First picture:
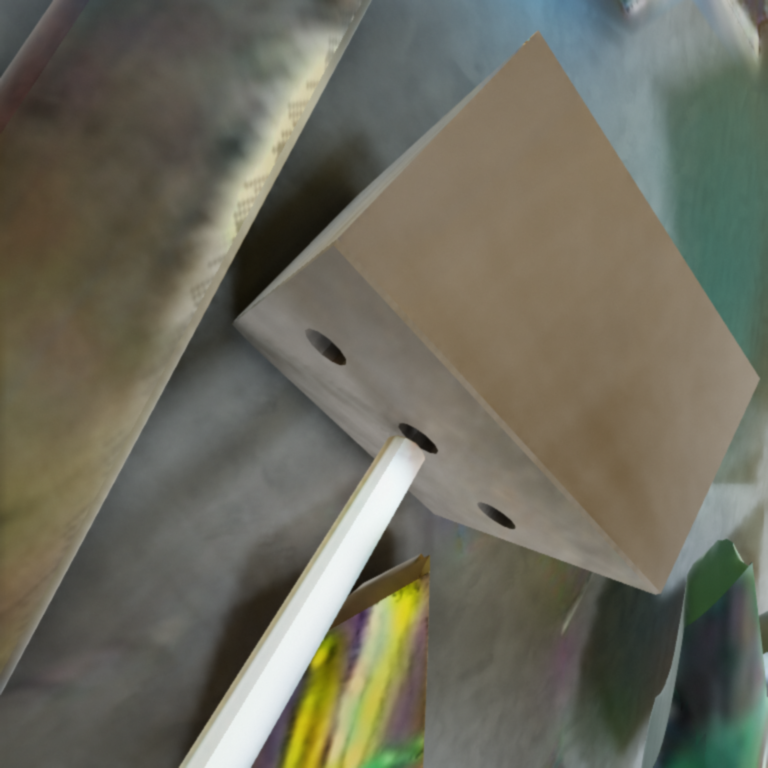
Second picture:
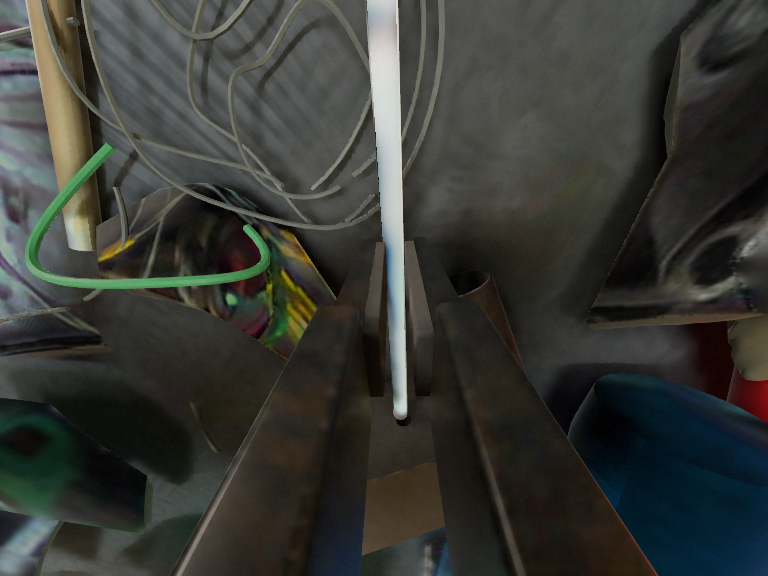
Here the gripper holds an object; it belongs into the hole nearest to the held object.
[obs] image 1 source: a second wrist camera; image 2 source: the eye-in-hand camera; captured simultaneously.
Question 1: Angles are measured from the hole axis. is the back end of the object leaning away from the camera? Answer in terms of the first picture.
no
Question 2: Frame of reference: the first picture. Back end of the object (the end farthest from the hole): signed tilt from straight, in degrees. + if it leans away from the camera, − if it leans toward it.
-13°
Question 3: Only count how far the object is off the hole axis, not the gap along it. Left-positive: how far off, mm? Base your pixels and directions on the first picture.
0.6 mm
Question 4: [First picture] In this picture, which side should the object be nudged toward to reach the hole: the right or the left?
It should be nudged toward the right.
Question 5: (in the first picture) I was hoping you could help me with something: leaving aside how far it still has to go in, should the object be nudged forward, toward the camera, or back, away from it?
forward
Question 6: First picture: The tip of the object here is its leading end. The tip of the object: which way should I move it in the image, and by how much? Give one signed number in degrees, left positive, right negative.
-5°
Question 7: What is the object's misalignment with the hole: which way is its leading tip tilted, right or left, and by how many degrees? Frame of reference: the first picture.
Left, 5 degrees
